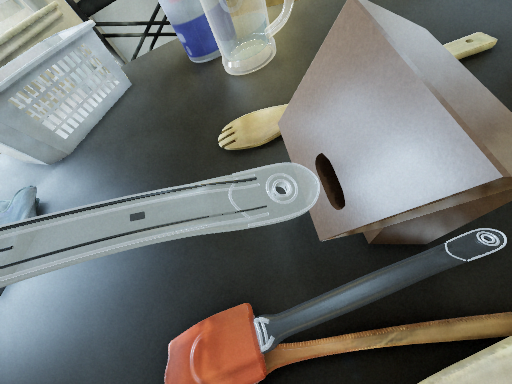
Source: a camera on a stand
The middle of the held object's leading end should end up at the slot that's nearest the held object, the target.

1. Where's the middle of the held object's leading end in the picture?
[316, 181]
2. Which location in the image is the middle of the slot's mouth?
[329, 180]
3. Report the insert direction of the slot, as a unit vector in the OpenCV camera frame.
[0.92, -0.07, 0.39]
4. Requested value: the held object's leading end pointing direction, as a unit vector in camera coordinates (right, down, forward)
[0.95, -0.23, 0.23]
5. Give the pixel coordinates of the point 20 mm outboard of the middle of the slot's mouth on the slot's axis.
[288, 182]
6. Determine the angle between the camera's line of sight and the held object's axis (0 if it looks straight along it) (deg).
58
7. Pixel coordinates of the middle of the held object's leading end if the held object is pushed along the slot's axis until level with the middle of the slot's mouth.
[327, 180]
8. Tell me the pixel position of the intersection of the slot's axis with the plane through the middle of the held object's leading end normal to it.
[318, 181]
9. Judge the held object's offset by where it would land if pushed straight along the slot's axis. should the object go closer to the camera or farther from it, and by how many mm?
closer to the camera, 1.0 mm
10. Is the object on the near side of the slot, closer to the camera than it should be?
No
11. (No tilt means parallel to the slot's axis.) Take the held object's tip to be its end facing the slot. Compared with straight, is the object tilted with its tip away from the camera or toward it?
It's tilted with its tip toward the camera.
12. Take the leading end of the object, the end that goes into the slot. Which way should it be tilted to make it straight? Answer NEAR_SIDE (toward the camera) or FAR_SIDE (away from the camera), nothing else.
FAR_SIDE
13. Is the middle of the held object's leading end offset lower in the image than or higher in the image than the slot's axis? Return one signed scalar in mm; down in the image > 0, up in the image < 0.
0.1
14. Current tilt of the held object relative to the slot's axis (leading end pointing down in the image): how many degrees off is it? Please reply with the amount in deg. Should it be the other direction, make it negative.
-9
